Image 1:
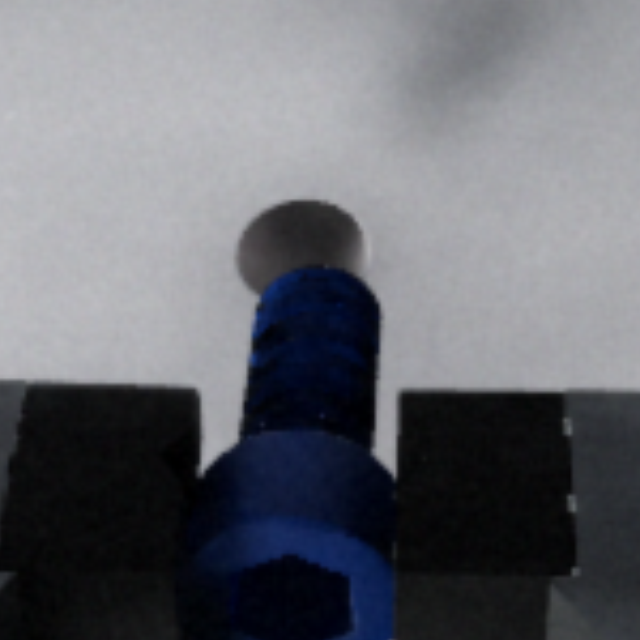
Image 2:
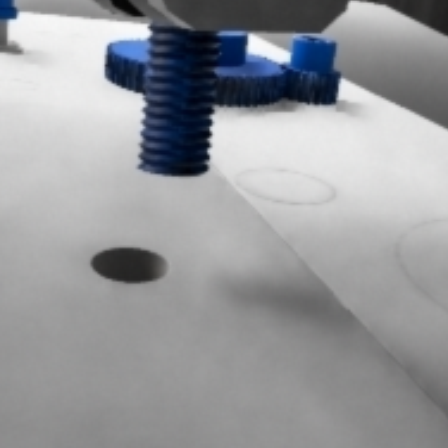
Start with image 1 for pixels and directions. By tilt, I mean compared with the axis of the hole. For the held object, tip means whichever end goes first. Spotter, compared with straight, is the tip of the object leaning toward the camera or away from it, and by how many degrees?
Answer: Away from the camera, 1.8°

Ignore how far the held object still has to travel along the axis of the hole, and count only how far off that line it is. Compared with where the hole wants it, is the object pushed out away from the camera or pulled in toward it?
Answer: Pulled in

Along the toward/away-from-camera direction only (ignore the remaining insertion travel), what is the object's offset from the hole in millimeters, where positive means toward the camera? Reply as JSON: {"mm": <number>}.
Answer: {"mm": 3.8}

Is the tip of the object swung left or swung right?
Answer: It's swung right.
